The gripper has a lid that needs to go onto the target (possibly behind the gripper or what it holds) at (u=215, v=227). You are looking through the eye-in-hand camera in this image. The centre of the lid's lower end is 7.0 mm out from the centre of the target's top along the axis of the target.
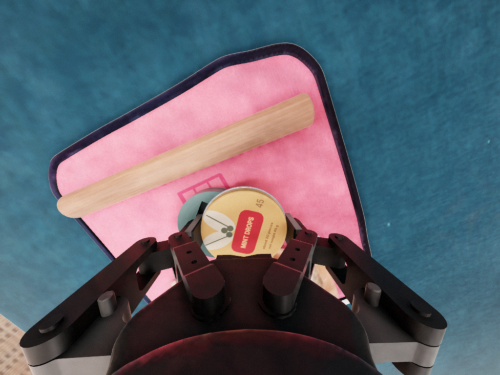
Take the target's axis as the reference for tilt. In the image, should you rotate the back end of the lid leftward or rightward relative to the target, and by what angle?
Leftward, 3°
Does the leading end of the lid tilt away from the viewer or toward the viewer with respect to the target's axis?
away
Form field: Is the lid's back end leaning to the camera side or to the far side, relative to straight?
The back end leans 2° to the camera side.
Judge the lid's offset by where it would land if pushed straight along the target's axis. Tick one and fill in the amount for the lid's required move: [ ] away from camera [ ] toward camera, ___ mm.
Away from camera, 12.7 mm
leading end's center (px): (244, 226)
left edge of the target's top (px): (177, 217)
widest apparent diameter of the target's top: 76 px
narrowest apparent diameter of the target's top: 65 px
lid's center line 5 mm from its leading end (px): (244, 229)
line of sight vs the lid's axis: 30°
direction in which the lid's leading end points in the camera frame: [-0.04, -0.27, 0.96]
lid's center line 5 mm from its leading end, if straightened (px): (243, 229)
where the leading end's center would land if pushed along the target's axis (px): (244, 222)
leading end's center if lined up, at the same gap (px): (213, 231)
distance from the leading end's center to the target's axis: 29.6 mm
